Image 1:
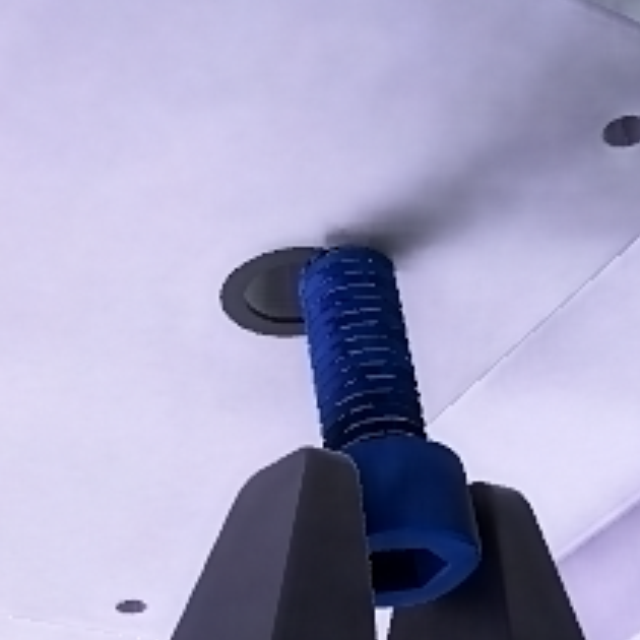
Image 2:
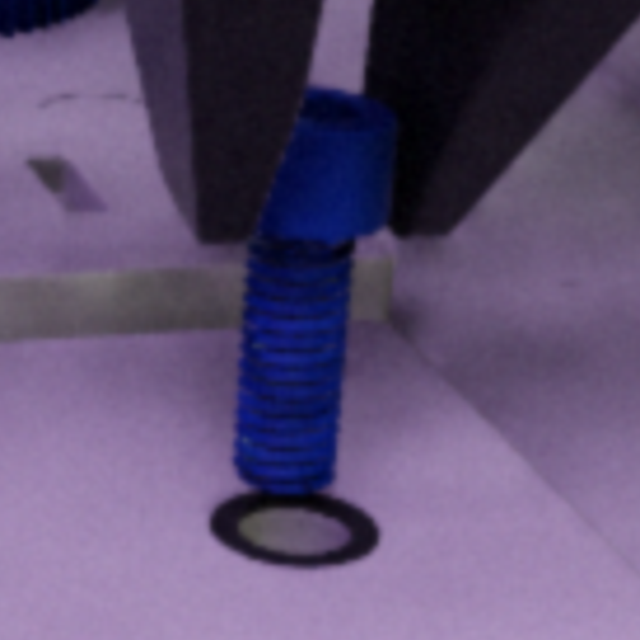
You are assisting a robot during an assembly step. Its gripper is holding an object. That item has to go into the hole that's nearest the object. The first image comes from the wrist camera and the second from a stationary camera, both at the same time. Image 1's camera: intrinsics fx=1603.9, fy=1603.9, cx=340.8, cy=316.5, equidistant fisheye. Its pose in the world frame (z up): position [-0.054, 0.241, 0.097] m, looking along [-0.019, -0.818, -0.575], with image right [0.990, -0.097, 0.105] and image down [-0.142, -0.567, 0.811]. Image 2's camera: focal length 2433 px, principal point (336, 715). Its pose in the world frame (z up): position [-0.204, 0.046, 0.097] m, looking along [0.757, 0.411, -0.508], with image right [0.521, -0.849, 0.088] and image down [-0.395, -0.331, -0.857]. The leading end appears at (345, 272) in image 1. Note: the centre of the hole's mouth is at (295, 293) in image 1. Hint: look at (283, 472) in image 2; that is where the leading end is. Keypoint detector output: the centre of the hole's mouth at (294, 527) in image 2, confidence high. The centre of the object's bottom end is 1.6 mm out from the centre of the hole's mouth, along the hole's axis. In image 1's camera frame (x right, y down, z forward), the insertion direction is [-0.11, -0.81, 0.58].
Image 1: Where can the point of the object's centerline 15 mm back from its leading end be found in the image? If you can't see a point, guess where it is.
(371, 421)
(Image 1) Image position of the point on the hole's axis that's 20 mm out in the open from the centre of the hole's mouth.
(318, 496)
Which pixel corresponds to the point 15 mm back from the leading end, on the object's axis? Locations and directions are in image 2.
(297, 285)
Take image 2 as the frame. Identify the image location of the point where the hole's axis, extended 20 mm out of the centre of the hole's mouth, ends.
(317, 275)
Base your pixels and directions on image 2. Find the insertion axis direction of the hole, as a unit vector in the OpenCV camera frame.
[-0.09, 0.86, 0.51]
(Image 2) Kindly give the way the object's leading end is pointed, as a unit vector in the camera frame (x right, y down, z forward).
[-0.08, 0.88, 0.47]
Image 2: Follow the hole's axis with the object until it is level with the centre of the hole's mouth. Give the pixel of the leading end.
(281, 491)
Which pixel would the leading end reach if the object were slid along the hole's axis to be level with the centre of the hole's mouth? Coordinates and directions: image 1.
(343, 257)
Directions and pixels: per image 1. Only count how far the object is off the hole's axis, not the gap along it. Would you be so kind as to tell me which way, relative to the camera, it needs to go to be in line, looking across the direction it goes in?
Away from the camera
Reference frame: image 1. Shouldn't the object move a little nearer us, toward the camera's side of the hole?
No
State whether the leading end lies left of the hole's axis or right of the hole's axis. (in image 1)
right
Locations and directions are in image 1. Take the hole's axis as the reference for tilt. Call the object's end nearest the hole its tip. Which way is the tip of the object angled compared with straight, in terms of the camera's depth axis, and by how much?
Away from the camera, 2°
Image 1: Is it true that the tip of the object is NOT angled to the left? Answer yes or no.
no
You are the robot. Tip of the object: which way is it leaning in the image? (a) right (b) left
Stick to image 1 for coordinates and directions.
b
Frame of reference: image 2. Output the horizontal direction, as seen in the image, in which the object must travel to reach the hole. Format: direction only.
right
